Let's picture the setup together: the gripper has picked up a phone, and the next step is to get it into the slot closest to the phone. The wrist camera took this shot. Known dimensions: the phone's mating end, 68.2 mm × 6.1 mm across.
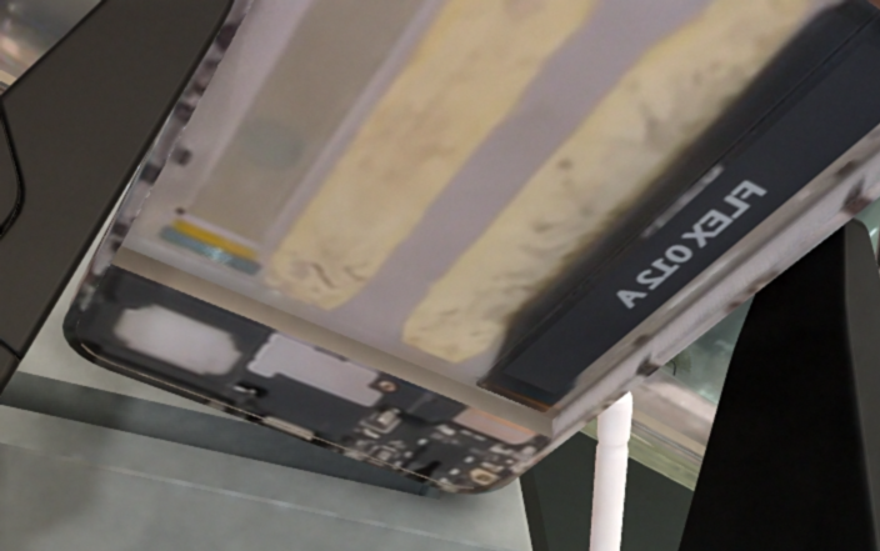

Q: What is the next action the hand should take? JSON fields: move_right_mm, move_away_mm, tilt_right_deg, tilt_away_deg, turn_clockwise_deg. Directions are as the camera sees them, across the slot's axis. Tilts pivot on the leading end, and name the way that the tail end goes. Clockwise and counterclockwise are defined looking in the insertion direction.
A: {"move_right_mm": -8.6, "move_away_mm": -0.4, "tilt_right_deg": -12, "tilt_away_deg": 19, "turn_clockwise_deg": -1}
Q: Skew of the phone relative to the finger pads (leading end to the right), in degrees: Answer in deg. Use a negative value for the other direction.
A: 1
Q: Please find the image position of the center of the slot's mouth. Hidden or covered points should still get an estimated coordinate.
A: (214, 432)
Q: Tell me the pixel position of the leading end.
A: (283, 416)
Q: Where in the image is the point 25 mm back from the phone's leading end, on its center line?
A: (357, 329)
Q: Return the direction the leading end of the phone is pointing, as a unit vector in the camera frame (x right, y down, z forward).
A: [-0.51, 0.52, 0.68]
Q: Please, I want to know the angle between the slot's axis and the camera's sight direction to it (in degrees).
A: 51
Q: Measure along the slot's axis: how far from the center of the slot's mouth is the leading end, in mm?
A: 6.4 mm
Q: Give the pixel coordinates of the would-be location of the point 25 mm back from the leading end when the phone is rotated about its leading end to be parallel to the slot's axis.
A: (332, 276)
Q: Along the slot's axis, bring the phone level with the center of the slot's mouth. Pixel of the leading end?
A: (271, 448)
